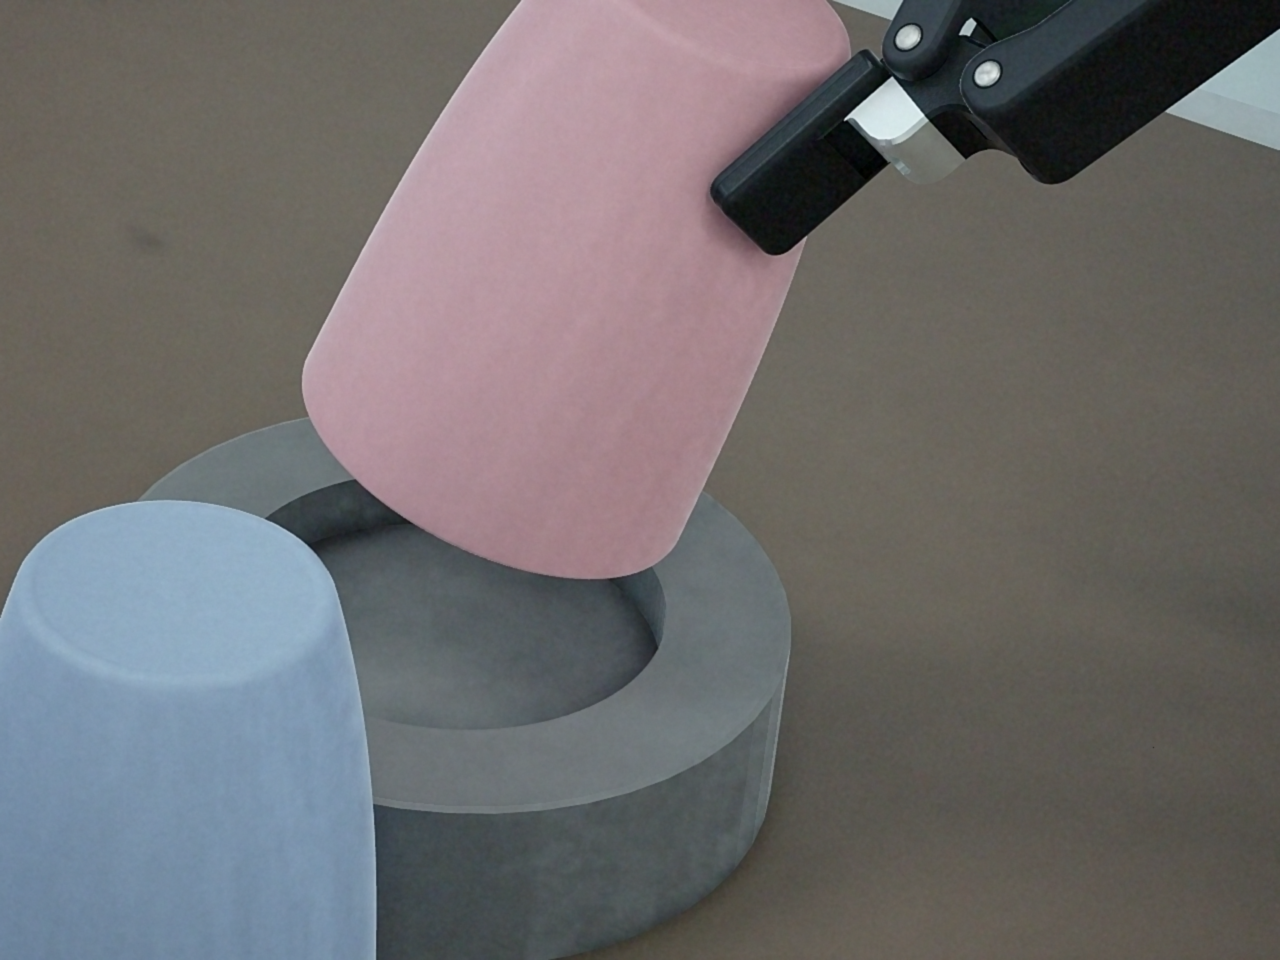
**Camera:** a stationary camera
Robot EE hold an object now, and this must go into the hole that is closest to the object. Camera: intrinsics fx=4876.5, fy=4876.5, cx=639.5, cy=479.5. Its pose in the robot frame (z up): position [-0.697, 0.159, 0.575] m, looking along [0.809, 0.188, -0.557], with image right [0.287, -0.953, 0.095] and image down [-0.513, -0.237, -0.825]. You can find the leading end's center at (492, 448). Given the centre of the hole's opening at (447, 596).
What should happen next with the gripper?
Tilt the object's rear end 18.0° left and 2.2° towards the camera, pivoting on its leading end. Shift the object 6.0 mm left and 9.8 mm towards the camera. Then slide it straight in.

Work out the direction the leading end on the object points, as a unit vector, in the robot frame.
[-0.12, 0.29, -0.95]

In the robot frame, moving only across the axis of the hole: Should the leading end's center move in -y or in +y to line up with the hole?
+y

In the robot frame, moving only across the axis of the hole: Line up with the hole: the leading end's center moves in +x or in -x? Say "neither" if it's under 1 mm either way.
-x

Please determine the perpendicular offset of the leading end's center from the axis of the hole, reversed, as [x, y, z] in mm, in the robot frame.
[-11.0, 3.2, 0.0]
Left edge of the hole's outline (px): (227, 576)
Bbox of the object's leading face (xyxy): [300, 322, 681, 581]
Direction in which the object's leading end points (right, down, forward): [-0.40, 0.78, 0.49]
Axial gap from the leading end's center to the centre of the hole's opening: 28.0 mm
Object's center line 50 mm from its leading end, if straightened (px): (514, 222)
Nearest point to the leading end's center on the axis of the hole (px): (458, 474)
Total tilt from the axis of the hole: 18.1°
